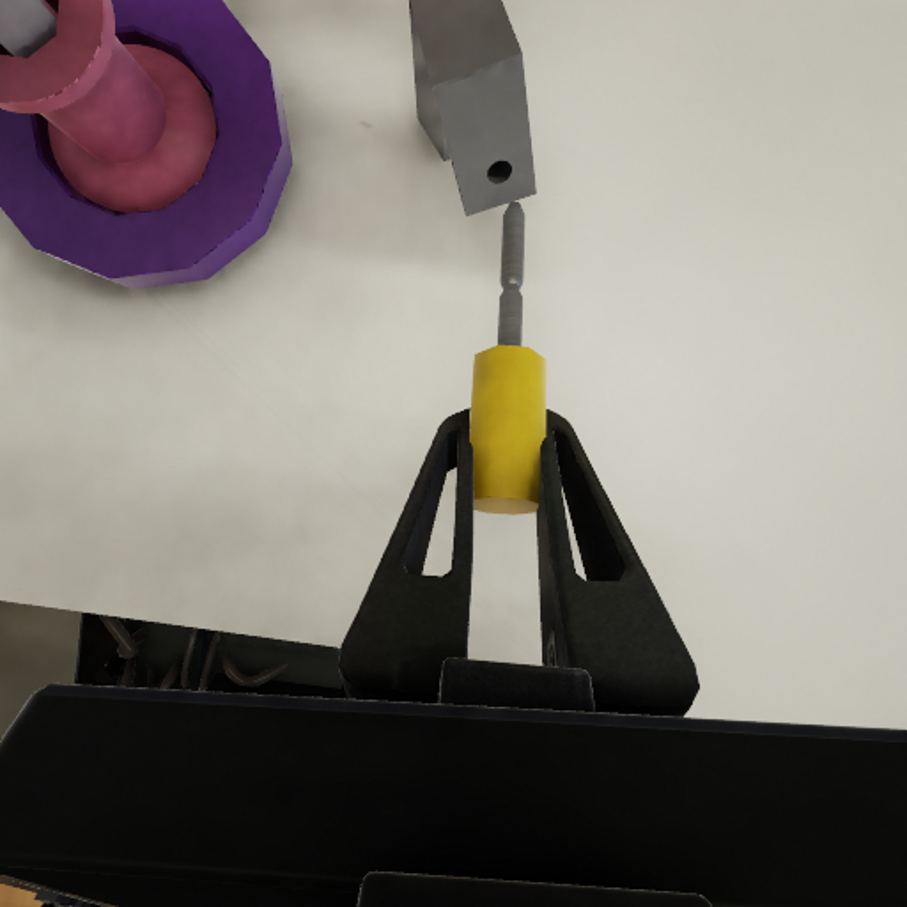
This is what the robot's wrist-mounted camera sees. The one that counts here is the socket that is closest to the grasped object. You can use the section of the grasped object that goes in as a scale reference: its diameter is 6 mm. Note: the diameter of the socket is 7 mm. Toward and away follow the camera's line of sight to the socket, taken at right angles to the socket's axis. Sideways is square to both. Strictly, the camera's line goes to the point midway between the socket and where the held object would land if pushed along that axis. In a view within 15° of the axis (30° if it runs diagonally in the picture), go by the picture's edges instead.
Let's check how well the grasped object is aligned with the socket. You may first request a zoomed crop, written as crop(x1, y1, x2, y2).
crop(430, 100, 610, 280)
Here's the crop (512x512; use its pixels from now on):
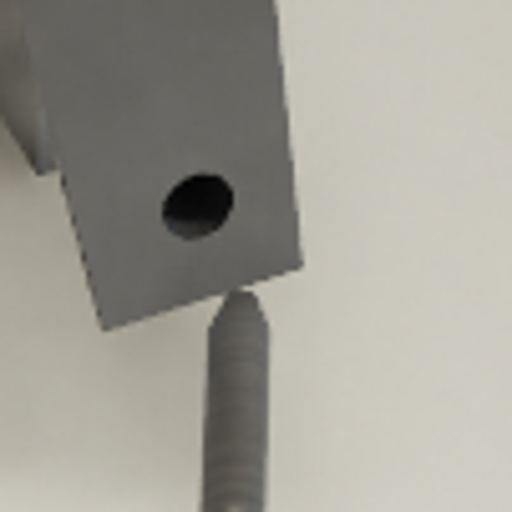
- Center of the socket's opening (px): (198, 207)
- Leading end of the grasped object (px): (240, 300)
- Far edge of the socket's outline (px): (207, 235)
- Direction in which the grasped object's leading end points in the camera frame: [0.07, -0.95, 0.30]
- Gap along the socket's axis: 11.5 mm
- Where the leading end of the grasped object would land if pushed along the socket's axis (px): (214, 219)
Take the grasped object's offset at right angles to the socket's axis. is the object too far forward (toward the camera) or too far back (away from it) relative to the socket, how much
too far back, 2.1 mm
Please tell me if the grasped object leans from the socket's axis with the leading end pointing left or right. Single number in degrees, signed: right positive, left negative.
15
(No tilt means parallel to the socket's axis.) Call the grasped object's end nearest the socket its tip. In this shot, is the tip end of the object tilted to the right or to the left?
It's tilted to the right.
